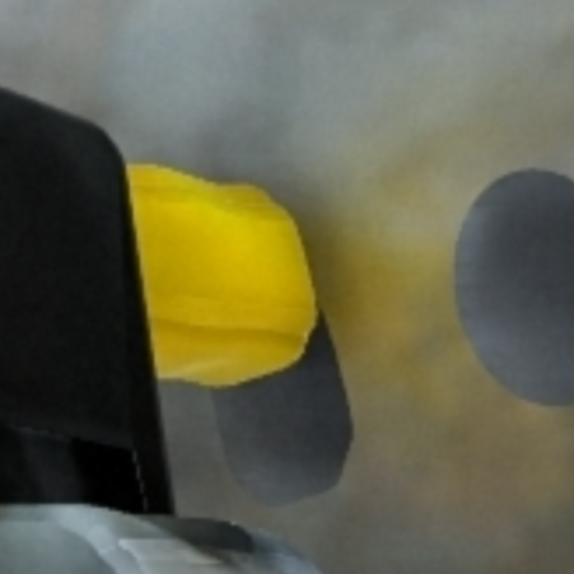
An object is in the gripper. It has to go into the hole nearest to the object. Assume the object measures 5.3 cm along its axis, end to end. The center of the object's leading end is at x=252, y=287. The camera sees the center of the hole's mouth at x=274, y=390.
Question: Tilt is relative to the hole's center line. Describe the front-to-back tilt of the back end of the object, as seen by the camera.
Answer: Leaning toward the camera

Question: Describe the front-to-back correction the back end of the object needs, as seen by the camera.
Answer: Leaning away from the camera

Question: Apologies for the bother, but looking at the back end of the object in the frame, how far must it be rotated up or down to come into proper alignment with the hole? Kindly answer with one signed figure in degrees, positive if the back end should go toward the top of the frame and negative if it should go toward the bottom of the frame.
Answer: -4.7°

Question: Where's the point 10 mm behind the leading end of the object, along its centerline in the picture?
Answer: x=171, y=276

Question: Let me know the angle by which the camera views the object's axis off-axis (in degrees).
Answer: 35.0

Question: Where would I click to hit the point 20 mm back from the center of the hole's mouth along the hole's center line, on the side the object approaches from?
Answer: x=54, y=404

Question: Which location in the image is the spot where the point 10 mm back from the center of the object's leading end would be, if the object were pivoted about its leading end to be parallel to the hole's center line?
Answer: x=146, y=290

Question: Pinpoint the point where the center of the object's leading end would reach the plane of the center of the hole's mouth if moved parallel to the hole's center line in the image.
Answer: x=271, y=287
